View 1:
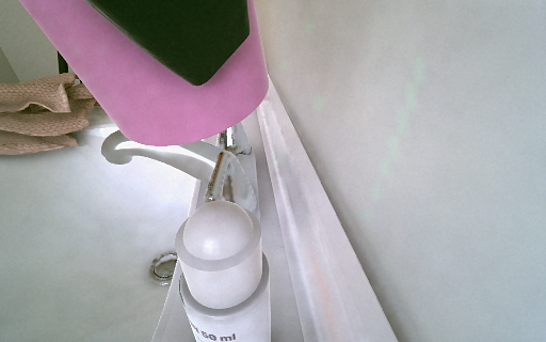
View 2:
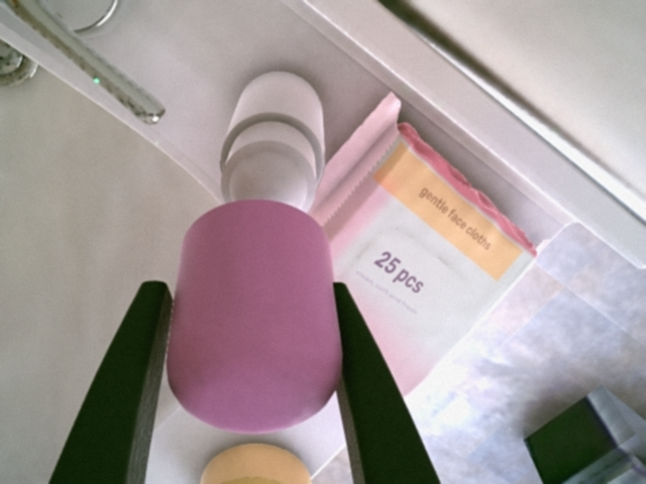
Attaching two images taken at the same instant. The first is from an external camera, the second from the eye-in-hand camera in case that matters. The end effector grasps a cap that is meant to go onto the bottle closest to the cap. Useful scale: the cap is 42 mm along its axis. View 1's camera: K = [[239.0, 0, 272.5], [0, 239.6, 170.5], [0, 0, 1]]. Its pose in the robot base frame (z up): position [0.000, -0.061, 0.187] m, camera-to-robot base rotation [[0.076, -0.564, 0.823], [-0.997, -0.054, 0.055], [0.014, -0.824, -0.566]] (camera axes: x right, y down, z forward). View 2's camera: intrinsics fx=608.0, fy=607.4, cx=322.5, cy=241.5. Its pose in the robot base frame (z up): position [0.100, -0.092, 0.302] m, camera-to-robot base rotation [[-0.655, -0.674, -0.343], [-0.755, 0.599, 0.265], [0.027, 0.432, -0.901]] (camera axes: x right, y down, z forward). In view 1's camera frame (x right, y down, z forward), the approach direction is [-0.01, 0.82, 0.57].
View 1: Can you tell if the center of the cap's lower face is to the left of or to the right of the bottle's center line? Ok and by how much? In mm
0.3 mm left
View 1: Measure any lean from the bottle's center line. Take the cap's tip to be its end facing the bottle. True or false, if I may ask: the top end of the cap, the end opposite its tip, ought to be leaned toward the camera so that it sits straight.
False
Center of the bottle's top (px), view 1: [215, 209]
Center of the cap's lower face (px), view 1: [195, 95]
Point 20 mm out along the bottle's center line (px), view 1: [207, 158]
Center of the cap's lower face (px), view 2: [256, 257]
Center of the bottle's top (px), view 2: [266, 199]
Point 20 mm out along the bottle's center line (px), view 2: [262, 226]
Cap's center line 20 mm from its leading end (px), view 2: [256, 319]
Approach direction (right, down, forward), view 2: [-0.03, -0.43, 0.90]
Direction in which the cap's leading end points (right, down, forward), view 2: [-0.07, -0.67, 0.74]
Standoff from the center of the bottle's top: 38.0 mm
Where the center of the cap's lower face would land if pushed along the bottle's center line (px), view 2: [265, 200]
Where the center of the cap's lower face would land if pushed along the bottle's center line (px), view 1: [214, 209]
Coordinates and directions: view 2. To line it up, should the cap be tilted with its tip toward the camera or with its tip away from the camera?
Tilt it 15.7° with its tip away from the camera.
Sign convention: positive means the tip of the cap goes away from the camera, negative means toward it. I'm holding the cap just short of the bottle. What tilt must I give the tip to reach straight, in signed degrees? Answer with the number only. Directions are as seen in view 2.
15.7
